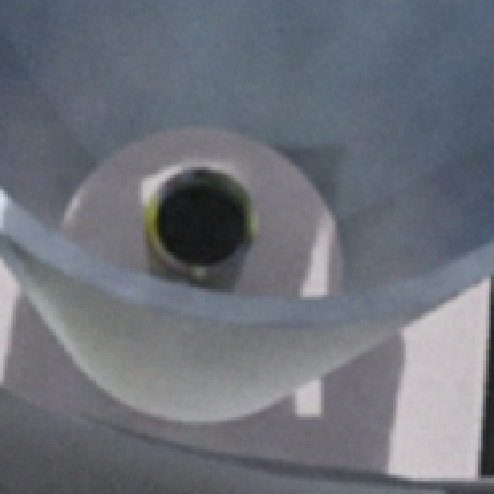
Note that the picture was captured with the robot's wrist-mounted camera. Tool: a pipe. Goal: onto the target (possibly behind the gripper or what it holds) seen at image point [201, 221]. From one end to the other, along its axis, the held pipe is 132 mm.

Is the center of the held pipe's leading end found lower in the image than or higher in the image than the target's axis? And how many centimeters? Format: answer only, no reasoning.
Lower, 1.12 cm

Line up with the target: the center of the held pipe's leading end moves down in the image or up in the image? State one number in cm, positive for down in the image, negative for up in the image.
-1.12

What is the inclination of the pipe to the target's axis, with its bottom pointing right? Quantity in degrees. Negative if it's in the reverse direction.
-1
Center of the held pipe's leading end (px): x=199, y=266
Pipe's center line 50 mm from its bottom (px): x=213, y=200

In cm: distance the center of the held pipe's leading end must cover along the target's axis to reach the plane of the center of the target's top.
Unclear when looking along the axis: probably 0.20 to 2.40 cm. A look from the side would settle it.
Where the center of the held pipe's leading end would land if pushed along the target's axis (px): x=197, y=275
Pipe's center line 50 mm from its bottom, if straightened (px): x=210, y=200
